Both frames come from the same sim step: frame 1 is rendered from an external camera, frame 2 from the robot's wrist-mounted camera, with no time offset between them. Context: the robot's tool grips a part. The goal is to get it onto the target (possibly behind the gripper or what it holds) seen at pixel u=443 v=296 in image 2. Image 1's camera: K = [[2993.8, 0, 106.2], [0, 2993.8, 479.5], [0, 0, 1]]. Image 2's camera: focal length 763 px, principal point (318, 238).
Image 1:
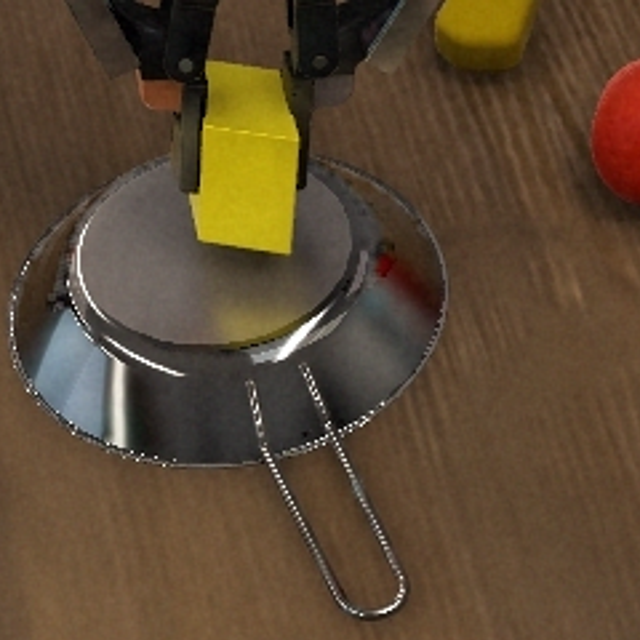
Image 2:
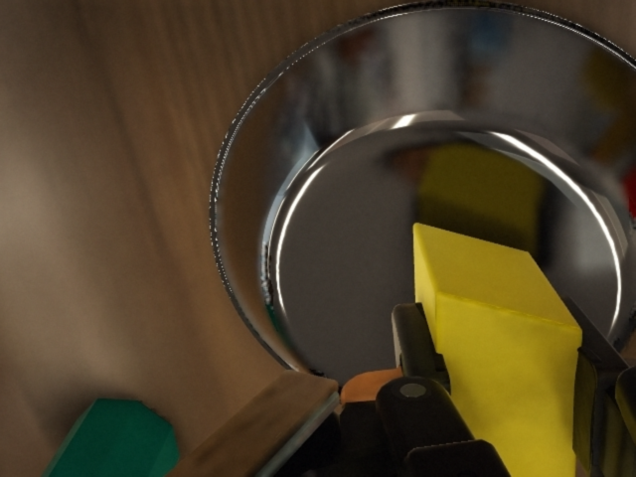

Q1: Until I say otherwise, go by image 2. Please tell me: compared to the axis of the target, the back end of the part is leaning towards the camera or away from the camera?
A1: towards
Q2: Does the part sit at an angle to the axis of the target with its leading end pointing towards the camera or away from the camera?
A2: away
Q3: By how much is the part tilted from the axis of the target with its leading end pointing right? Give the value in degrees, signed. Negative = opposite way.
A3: -9.8
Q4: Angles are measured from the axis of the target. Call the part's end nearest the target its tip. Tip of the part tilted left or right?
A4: Left
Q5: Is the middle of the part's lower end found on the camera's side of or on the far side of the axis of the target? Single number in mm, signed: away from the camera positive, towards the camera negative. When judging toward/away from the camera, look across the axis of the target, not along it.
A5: -3
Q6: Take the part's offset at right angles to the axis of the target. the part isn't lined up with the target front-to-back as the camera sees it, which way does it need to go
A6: back, away from the camera
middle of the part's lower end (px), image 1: (236, 212)
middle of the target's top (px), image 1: (217, 246)
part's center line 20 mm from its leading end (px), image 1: (240, 156)
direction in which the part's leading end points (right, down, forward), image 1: [-0.03, 0.79, 0.62]
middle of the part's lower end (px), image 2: (471, 313)
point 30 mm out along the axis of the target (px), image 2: (437, 373)
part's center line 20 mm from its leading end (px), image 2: (487, 353)
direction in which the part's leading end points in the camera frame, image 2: [0.02, -0.34, 0.94]
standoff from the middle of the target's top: 10 mm
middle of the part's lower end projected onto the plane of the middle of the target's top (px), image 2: (471, 289)
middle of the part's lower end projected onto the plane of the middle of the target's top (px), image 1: (239, 237)
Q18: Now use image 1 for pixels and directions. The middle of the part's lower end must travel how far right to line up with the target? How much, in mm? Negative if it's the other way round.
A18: -7
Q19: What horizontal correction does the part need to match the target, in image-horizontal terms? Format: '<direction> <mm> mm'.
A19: left 7 mm
